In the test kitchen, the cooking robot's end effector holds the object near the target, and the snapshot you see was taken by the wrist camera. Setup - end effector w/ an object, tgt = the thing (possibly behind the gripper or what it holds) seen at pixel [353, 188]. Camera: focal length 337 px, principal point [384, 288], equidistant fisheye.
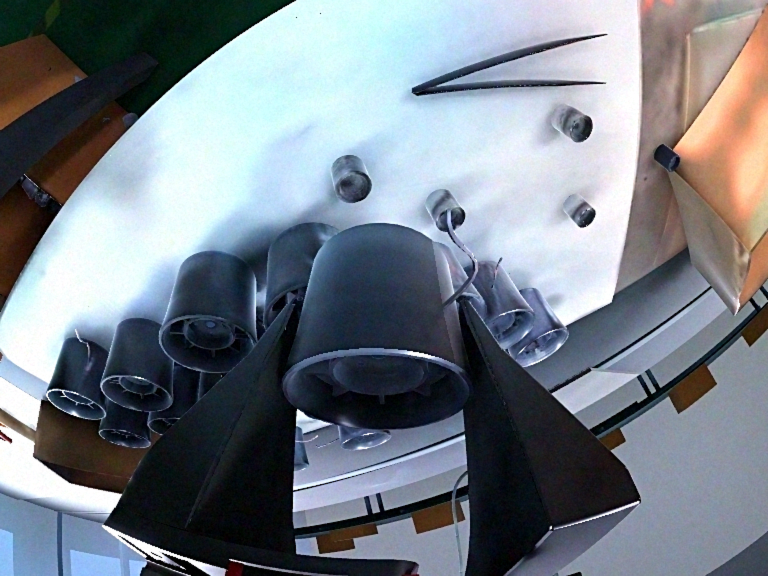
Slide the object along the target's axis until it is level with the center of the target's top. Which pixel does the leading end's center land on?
[358, 206]
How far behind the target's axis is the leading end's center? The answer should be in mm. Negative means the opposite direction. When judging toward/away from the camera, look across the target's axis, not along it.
+10.7
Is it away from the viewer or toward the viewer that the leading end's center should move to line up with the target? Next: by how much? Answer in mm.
toward, 10.7 mm
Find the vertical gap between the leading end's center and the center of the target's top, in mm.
49.9 mm
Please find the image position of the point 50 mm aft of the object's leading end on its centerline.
[377, 400]
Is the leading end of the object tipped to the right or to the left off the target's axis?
right
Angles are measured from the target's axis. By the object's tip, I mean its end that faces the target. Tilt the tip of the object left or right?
Left
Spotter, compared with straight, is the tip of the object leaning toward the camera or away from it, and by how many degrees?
Away from the camera, 3°
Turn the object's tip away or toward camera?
toward
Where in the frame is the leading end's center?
[380, 277]
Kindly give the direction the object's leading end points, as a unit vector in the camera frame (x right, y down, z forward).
[0.01, -0.74, 0.67]
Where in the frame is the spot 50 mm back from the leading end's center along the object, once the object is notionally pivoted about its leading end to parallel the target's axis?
[418, 396]
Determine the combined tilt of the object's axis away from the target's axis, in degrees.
14°
